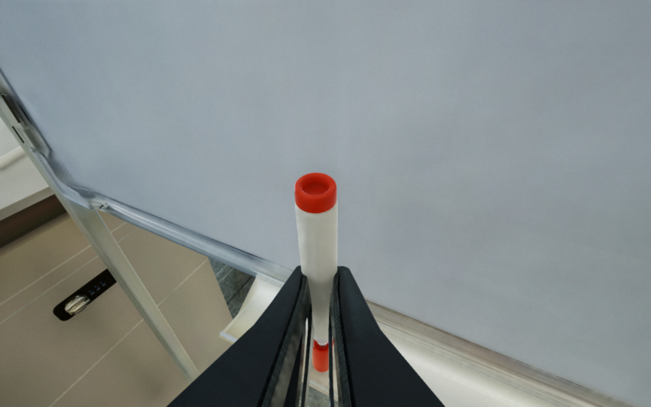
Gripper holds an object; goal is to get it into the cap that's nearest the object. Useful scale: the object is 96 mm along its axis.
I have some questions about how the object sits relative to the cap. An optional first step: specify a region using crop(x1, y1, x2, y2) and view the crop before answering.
crop(270, 290, 370, 390)
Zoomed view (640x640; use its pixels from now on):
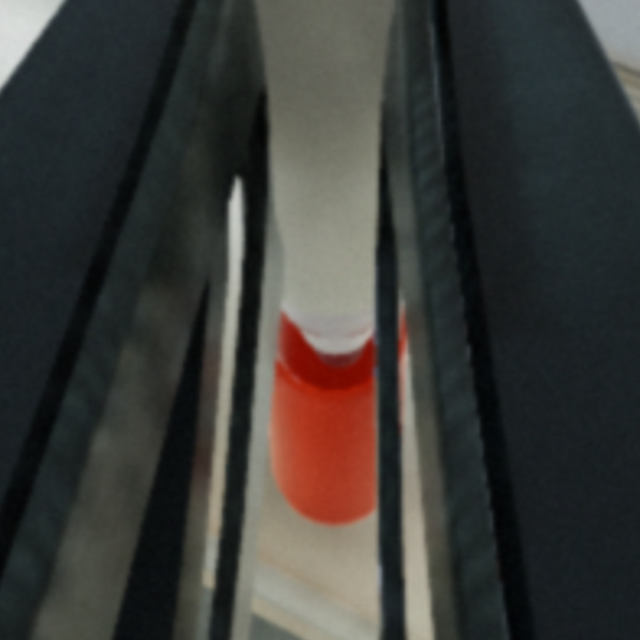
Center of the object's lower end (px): [339, 356]
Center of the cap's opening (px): [335, 327]
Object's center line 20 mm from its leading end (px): [333, 234]
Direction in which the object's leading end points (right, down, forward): [0.01, 0.73, 0.69]
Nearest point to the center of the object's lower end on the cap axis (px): [334, 307]
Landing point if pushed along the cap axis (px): [340, 376]

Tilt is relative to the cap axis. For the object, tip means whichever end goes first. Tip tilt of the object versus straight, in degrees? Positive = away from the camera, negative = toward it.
+4°

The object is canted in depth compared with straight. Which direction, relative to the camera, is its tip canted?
Away from the camera

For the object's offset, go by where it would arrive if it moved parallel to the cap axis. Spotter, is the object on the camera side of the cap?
Yes
